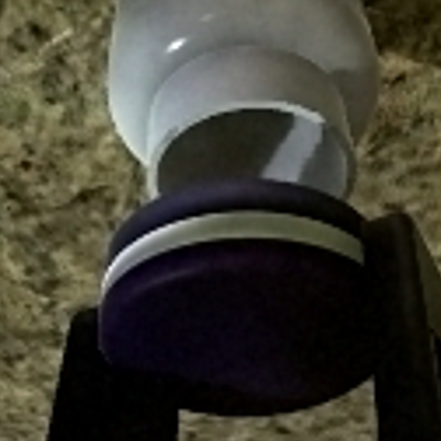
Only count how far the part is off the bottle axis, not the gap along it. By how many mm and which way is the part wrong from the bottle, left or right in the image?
2 mm left

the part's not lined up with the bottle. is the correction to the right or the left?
to the right

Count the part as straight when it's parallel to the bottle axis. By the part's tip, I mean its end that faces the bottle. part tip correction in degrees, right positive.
-2

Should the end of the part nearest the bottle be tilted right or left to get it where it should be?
left
